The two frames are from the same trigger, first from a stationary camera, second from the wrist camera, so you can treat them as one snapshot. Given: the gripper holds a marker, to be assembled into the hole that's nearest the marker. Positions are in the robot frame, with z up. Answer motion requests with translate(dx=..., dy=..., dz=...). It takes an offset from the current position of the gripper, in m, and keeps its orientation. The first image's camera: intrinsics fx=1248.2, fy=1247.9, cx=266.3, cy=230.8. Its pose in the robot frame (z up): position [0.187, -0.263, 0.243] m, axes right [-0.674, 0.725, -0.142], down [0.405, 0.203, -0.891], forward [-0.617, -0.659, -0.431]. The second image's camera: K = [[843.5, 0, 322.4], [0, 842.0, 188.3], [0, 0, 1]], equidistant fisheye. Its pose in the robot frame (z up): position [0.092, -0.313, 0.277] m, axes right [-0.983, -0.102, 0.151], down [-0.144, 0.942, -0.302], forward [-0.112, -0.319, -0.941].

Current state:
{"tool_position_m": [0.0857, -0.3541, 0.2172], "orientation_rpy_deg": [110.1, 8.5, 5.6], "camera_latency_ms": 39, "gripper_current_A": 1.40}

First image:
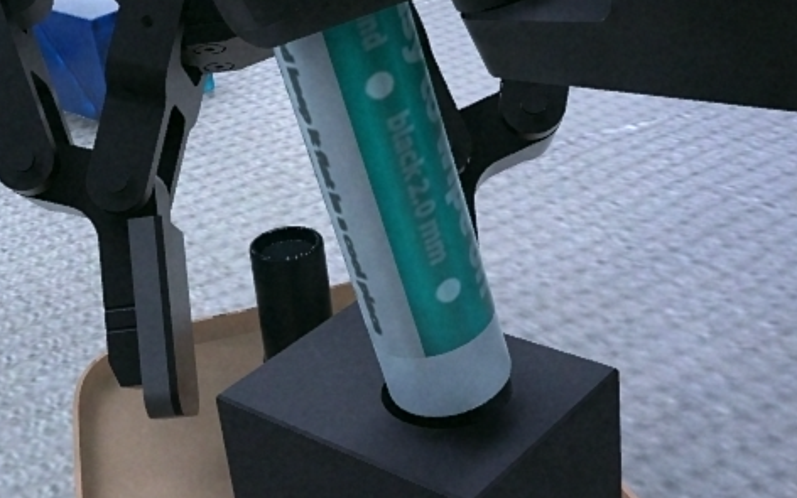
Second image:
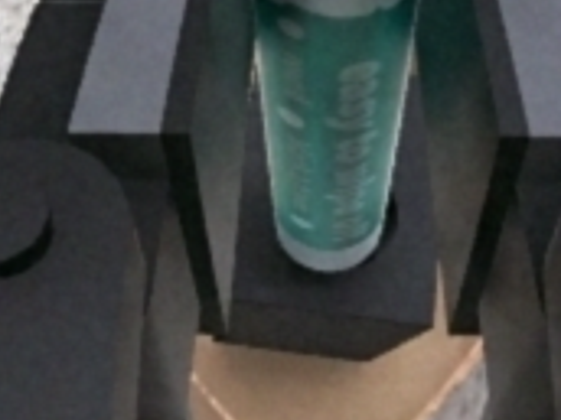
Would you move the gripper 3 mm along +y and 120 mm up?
translate(dx=0.0000, dy=0.0030, dz=0.1200)

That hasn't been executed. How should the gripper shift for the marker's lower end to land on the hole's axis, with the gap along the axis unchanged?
translate(dx=-0.0030, dy=-0.0033, dz=0.0000)
